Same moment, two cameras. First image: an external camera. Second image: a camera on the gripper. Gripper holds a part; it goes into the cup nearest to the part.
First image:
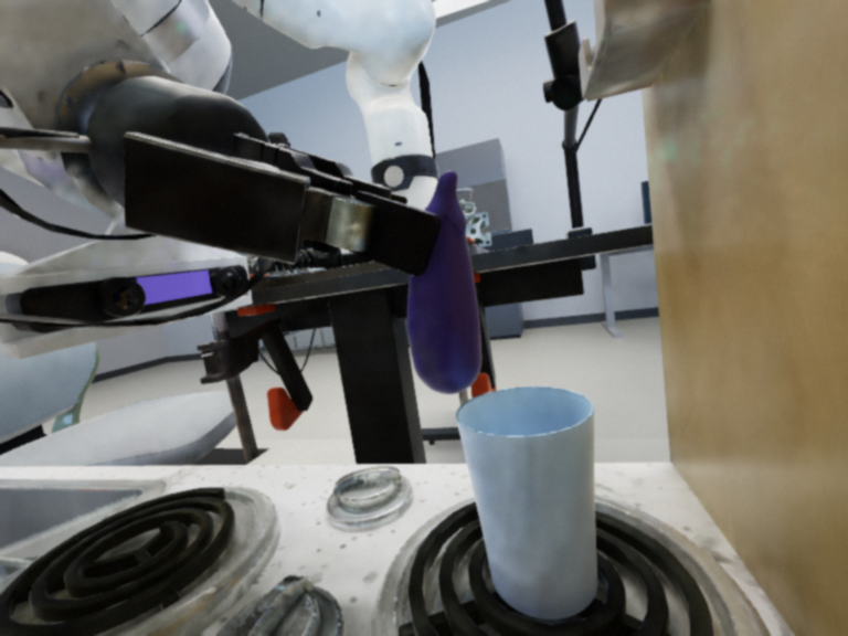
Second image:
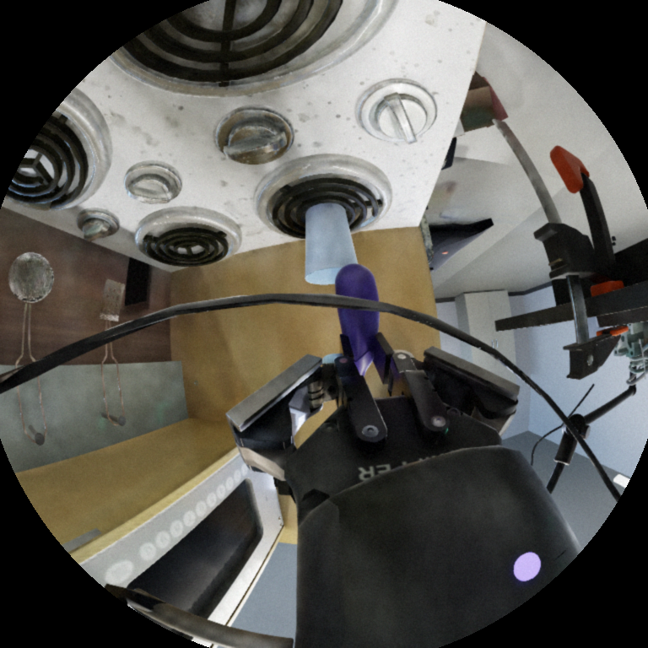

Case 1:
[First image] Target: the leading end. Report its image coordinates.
(451, 392)
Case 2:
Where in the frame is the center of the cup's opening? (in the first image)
(521, 407)
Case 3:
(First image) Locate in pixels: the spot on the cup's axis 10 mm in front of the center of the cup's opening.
(518, 380)
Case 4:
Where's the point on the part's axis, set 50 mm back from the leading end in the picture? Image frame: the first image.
(443, 275)
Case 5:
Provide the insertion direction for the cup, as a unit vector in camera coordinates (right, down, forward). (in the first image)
[0.15, 0.98, 0.11]
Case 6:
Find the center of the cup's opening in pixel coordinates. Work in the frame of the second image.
(332, 276)
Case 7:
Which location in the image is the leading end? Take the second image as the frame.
(352, 264)
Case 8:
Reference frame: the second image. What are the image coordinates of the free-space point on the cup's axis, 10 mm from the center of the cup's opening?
(333, 287)
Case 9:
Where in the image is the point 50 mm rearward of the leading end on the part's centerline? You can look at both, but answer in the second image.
(360, 330)
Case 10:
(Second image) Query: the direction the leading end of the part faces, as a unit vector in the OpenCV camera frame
[-0.10, -0.99, 0.02]
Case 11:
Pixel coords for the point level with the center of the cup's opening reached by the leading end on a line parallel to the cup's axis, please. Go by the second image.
(352, 262)
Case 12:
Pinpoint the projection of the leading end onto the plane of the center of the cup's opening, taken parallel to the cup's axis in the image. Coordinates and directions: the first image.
(451, 394)
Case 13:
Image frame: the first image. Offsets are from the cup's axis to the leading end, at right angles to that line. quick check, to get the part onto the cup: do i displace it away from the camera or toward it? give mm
toward the camera, 23.0 mm
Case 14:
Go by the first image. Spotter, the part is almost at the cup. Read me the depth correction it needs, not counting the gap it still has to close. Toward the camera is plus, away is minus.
+23.0 mm
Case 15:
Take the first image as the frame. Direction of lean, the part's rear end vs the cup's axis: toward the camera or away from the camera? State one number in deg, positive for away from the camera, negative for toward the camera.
-1
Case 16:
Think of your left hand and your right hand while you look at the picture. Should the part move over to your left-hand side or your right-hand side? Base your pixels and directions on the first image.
It should move over to the right-hand side.
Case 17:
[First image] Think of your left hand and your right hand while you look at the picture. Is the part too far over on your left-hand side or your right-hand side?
It's too far over on the left-hand side.
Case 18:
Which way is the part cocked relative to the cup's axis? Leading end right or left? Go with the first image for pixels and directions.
Left
